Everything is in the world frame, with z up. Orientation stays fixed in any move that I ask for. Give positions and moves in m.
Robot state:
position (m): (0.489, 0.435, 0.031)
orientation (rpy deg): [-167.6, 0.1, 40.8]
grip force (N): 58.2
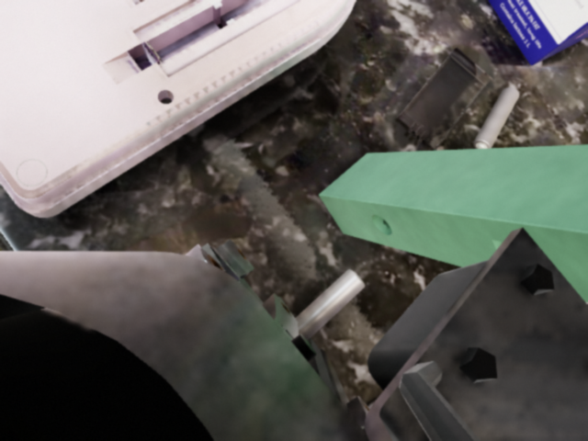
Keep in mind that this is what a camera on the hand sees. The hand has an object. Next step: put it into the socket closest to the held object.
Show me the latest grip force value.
58.2 N

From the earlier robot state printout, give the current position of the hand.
(0.489, 0.435, 0.031)

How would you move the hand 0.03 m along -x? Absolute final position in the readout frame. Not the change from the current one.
(0.459, 0.435, 0.031)
